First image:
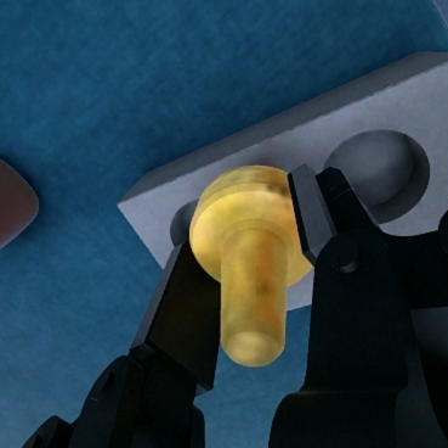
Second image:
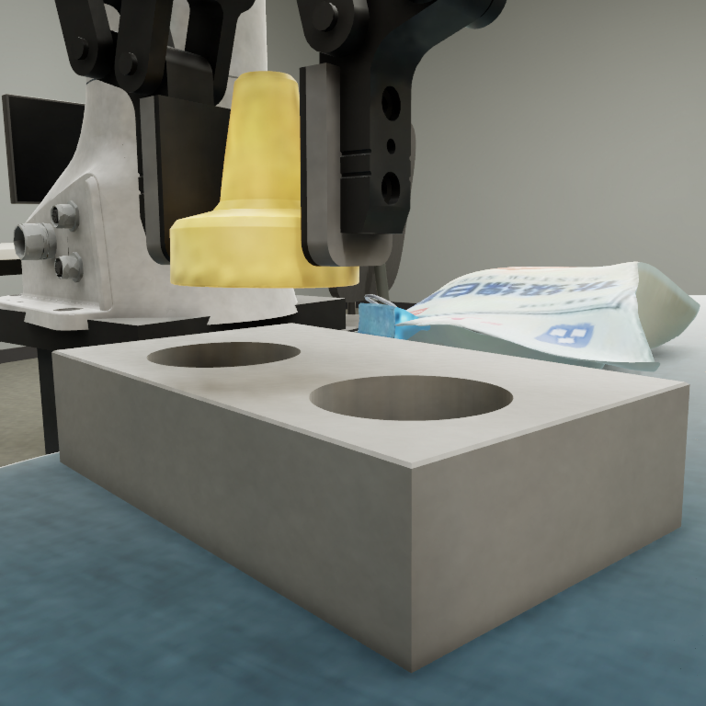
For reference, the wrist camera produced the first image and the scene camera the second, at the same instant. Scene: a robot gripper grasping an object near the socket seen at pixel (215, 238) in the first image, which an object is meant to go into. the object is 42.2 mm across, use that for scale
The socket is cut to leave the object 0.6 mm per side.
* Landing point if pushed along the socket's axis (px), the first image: (259, 187)
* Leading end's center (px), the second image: (265, 285)
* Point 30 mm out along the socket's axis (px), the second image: (410, 253)
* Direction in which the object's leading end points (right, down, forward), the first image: [0.05, -0.37, 0.93]
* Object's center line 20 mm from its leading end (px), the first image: (253, 258)
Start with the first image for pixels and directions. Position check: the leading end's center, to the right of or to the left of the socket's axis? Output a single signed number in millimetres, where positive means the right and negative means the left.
14.5
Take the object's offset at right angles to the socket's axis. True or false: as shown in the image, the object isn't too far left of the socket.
True
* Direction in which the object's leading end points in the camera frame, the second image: [0.01, 0.99, 0.15]
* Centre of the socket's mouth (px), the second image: (410, 395)
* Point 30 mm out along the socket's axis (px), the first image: (199, 289)
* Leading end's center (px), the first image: (256, 218)
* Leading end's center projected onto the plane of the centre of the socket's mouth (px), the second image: (268, 384)
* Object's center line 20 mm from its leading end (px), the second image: (263, 194)
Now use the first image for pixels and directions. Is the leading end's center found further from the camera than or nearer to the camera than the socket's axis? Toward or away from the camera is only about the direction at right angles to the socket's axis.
Nearer
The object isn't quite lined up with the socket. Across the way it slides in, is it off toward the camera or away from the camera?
toward
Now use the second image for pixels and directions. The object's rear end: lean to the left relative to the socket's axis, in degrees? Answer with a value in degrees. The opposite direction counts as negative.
0
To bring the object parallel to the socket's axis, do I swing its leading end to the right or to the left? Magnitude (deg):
0°
